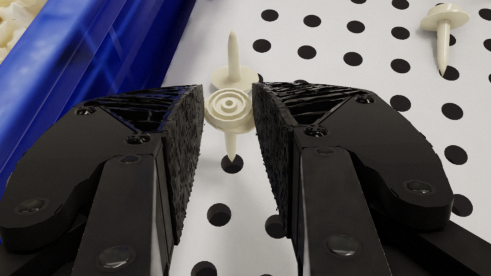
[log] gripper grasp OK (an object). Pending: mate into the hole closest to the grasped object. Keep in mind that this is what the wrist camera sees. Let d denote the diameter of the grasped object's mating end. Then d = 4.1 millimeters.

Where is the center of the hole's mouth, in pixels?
[232, 163]
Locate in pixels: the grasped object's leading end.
[231, 162]
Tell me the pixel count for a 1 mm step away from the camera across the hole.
2.0
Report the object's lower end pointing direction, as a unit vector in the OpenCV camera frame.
[0.00, 0.62, 0.79]
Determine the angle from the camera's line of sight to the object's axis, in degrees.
34
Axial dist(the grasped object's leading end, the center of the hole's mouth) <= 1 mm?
Yes
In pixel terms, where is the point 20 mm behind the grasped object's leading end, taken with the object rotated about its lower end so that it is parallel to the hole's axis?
[229, 139]
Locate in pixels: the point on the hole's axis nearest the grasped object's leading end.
[232, 162]
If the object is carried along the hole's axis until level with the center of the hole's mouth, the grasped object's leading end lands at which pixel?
[232, 163]
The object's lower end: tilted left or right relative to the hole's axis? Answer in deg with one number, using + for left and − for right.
+1
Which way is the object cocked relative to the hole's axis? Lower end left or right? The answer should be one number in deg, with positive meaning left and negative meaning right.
+1
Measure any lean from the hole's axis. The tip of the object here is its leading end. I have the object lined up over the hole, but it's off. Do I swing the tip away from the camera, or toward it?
Away from the camera.
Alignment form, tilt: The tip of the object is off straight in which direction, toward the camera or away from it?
The tip is off straight by 7° toward the camera.
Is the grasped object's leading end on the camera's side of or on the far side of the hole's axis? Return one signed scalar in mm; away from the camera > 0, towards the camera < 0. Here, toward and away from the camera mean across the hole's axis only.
+0.1
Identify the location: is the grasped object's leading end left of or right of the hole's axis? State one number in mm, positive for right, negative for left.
-0.1
